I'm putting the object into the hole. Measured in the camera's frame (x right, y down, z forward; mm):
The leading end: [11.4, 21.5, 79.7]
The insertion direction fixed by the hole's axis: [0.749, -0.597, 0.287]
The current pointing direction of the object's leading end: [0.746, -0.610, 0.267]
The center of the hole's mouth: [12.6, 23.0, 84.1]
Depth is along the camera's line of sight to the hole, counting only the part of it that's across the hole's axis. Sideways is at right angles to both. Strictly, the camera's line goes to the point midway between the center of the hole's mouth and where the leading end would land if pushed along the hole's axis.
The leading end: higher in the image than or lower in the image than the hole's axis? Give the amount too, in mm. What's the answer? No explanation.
higher, 0.6 mm
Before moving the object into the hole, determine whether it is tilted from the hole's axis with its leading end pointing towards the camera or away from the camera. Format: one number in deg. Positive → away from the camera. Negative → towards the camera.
-1
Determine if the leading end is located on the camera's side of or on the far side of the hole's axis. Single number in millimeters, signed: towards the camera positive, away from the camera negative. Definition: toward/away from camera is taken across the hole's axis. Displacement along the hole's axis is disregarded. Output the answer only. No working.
4.6
